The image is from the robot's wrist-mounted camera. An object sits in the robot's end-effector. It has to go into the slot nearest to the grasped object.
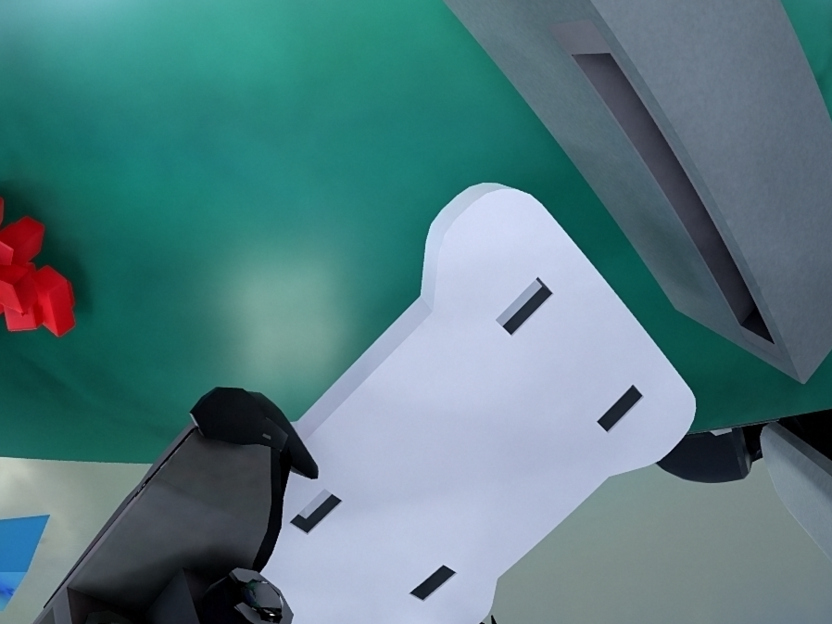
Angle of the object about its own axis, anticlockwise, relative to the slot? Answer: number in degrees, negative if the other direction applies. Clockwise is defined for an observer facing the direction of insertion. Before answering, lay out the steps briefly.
Across its leading end, its midline runs from (513, 180) to (688, 393)
Matched to the slot, that would run from (520, 182) to (680, 387)
So it's rolled about 5° anticlockwise
Answer: 5

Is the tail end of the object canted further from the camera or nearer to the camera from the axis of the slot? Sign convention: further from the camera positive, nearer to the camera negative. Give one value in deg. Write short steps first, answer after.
If it were straight, the object would be seen about 79° from end-on
It's seen about 80° from end-on
Its tail end leans 80 - 79 = 1° further from the camera, so its leading end points nearer to the camera
Answer: 1

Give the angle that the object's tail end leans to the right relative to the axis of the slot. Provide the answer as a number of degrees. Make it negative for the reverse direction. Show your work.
Leading end at (615, 301)
50 mm back along its center line: (433, 482)
If it were straight, that would be at (434, 483)
The difference has a component of 1.5 px to the left
At about 5.07 px/mm, that's 1.5 / 5.07 = 0.3 mm
Its tail end leans asin(0.3 / 50) = 0° that way
Answer: 0

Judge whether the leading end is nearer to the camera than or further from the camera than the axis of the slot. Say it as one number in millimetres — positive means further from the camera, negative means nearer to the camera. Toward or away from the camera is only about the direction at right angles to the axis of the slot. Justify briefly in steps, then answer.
Leading end at (615, 301), slot at (694, 217)
Gap along the axis ≈ 19.8 mm
Pushed straight in, it lands at (680, 230)
Its miss has a component of 18.8 px further from the camera
Scale that way ≈ 1.81 px/mm
Offset = 18.8 / 1.81 = 10.4 mm
Answer: 10.4
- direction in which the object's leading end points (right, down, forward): [0.70, -0.71, -0.03]
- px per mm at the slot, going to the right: 5.5
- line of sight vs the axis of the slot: 68°
